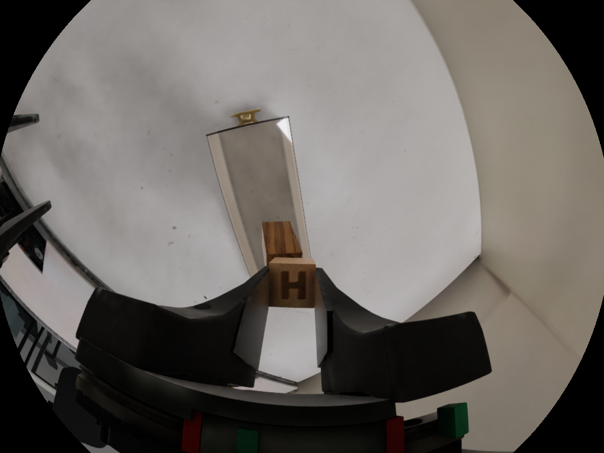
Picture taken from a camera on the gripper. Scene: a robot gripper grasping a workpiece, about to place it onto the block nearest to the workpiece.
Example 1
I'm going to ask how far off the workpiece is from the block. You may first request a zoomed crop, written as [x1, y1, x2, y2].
[240, 200, 350, 310]
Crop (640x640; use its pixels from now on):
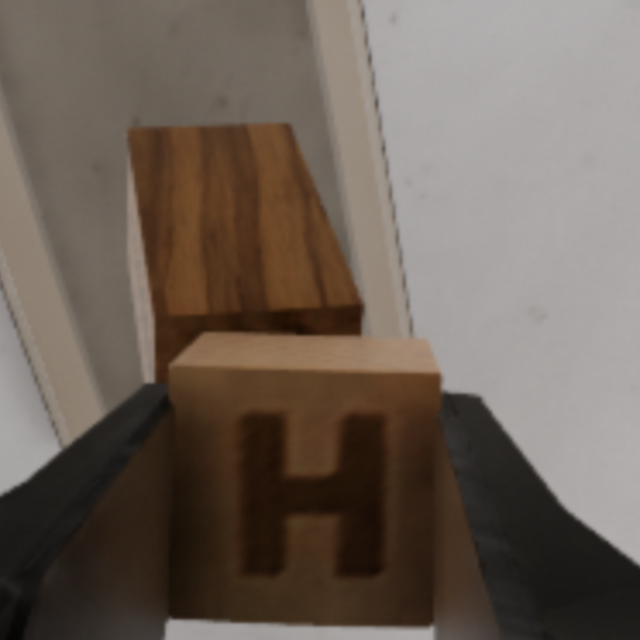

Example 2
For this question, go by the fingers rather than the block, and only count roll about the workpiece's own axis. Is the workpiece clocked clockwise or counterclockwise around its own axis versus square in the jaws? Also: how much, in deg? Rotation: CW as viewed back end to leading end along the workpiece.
Counterclockwise, 1 deg

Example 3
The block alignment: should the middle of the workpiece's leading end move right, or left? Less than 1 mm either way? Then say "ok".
Left

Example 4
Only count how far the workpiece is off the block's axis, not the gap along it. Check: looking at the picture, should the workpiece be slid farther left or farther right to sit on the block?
Farther left

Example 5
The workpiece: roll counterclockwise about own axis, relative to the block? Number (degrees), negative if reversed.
0

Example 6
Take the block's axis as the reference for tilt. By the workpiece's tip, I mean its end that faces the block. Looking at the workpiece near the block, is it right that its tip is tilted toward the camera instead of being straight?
No

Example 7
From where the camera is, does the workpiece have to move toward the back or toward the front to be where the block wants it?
back

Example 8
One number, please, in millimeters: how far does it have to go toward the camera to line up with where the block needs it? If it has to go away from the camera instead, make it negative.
-1.5 mm

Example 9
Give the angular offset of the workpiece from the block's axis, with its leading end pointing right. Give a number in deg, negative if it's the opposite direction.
7

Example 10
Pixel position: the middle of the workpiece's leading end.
[313, 444]

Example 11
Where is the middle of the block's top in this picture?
[257, 394]

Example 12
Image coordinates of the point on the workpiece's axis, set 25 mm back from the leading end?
[303, 491]

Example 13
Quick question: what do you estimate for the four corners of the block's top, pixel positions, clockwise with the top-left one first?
[152, 316], [366, 303], [351, 463], [156, 478]

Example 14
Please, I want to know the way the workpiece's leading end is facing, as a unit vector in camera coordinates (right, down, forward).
[0.00, 0.02, 1.00]

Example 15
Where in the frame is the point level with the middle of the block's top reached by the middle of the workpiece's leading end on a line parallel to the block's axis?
[292, 377]
